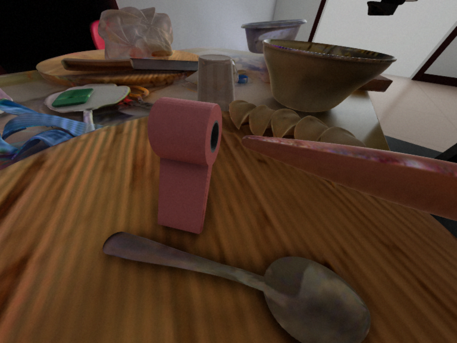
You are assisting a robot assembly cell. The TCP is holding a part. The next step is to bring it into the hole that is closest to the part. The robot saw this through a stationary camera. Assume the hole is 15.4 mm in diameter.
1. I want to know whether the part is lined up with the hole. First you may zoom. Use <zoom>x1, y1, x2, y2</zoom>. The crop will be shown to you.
<zoom>170, 50, 310, 190</zoom>
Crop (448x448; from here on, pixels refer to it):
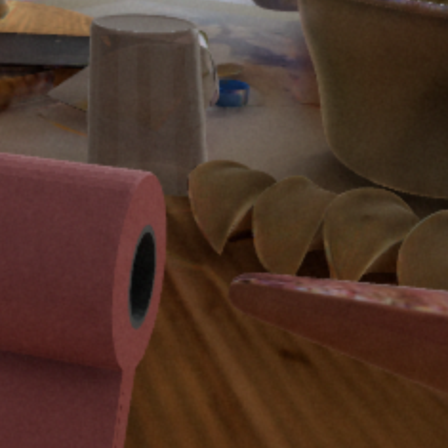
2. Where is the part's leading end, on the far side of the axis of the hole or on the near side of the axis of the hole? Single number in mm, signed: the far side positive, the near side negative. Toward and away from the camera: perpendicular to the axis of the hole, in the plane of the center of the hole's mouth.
-0.3
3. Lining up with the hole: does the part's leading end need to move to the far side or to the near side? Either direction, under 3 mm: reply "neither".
neither
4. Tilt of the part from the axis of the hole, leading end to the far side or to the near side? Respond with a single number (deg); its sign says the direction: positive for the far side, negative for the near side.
+0.1
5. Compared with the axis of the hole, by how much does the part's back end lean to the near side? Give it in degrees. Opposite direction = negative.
+0.1
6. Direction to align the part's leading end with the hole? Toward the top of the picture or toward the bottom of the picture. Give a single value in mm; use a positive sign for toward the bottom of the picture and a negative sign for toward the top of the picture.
+0.6
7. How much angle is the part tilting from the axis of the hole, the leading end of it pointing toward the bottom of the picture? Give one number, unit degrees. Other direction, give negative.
-4.7
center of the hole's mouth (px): [143, 278]
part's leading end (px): [230, 288]
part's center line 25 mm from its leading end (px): [378, 325]
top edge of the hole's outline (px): [149, 232]
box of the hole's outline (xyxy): [130, 231, 155, 322]
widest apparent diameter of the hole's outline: 92 px
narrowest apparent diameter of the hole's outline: 22 px
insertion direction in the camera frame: [-0.98, -0.18, 0.12]
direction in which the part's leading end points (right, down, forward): [-0.96, -0.26, 0.10]
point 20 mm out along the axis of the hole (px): [258, 296]
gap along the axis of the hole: 15.1 mm
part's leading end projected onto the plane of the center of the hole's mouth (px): [143, 275]
